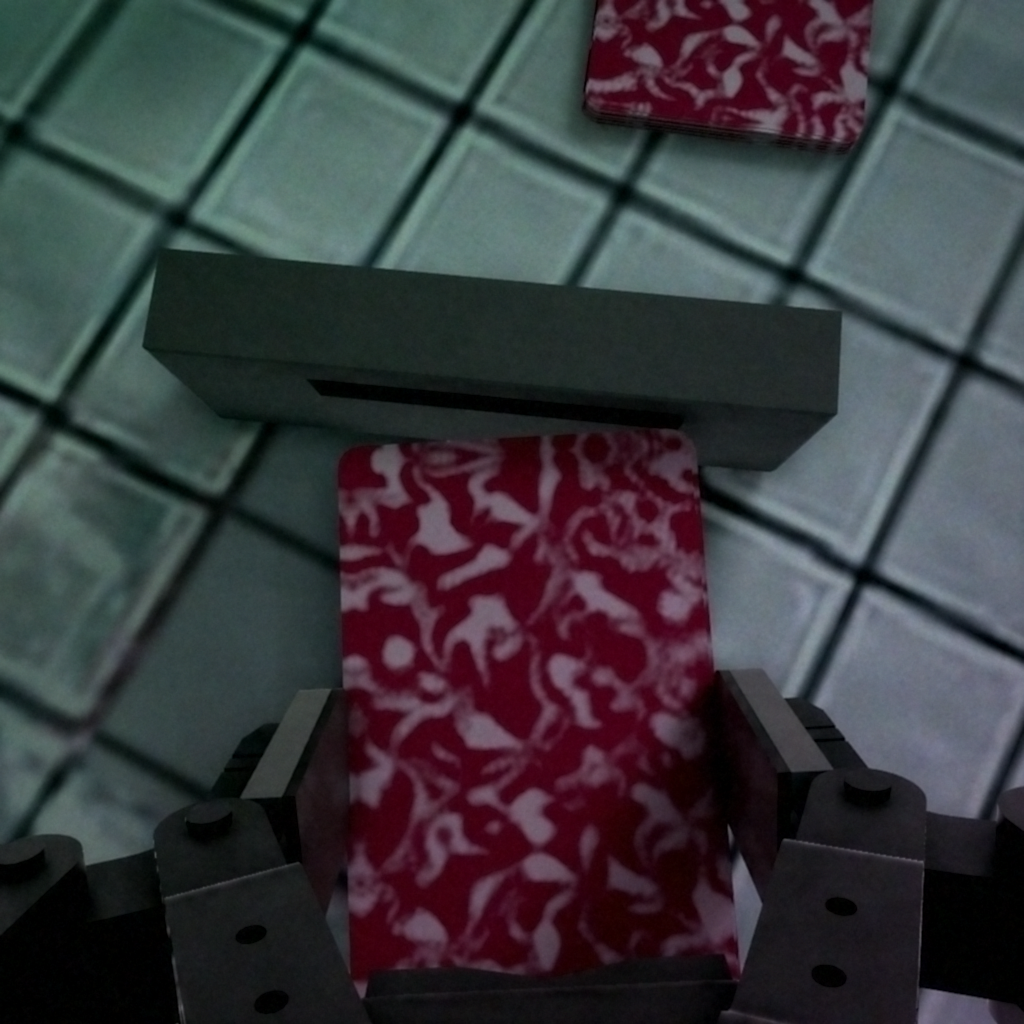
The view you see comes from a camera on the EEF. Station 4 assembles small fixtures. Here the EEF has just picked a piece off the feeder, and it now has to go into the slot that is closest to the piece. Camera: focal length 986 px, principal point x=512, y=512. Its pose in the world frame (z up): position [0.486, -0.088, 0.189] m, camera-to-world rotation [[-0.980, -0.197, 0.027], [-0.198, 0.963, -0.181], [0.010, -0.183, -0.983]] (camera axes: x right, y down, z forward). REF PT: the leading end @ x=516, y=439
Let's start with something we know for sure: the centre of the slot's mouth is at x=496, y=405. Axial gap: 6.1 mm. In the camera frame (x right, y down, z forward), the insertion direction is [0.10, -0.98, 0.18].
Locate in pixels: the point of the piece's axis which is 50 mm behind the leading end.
x=532, y=750
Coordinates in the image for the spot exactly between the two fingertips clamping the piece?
x=533, y=744
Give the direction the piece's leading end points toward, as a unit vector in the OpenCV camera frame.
[-0.05, -0.98, 0.18]
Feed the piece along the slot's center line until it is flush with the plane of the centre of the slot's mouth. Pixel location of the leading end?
x=520, y=404
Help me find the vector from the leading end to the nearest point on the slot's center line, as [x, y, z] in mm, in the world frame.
[4.0, 0.4, -1.8]
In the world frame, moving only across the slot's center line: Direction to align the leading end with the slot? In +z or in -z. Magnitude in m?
-z, 0.0018 m
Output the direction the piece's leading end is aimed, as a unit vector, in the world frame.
[0.25, -0.97, 0.00]
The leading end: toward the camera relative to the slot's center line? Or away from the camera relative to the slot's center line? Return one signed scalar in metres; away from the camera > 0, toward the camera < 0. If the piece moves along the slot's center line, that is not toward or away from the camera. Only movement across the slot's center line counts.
-0.0019
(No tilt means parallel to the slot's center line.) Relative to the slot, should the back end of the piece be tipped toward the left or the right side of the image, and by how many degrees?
Toward the left side, 8.8 degrees
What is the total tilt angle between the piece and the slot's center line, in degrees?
8.8°
